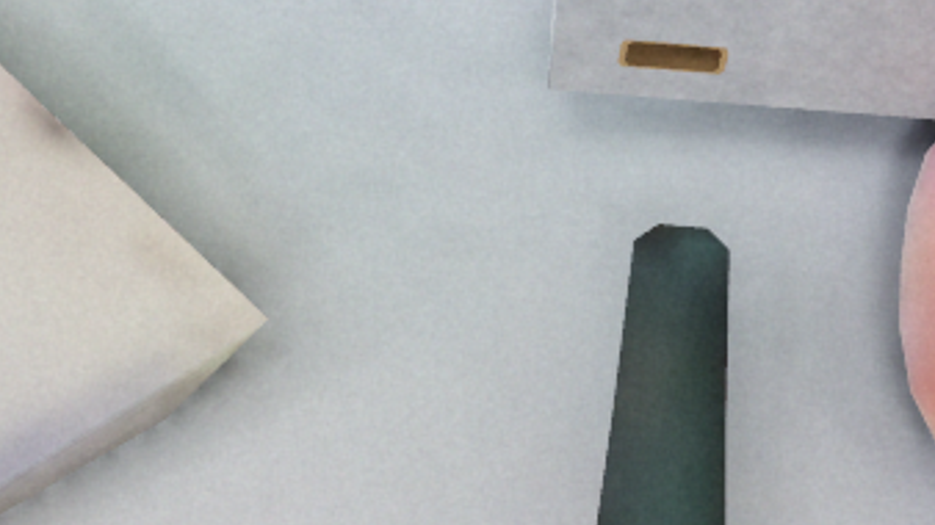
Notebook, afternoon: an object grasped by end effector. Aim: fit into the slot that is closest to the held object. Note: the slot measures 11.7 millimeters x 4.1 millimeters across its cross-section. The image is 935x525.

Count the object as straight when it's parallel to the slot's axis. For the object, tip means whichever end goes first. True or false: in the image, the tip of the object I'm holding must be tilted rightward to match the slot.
False
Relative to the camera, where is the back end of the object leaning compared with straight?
Toward the camera
